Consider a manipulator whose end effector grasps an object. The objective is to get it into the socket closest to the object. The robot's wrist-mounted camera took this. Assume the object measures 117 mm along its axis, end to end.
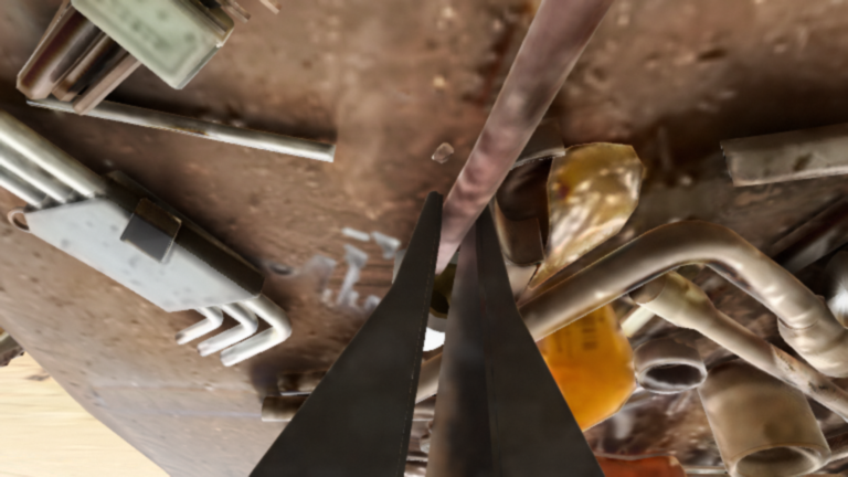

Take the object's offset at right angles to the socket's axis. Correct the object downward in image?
Yes
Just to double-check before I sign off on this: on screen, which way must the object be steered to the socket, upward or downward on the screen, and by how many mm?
Downward, 6.2 mm
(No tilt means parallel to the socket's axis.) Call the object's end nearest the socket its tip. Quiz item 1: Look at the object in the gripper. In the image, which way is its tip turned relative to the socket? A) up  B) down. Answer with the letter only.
B
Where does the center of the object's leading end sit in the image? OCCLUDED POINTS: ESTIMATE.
(430, 263)
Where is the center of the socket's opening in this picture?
(447, 290)
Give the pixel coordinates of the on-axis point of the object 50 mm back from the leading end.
(479, 175)
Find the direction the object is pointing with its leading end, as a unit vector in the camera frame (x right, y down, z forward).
[-0.16, 0.35, 0.92]
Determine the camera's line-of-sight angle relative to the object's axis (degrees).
20.9°
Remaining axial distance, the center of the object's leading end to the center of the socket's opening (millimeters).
4.8 mm
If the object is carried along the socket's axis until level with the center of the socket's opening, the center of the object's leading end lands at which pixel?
(427, 267)
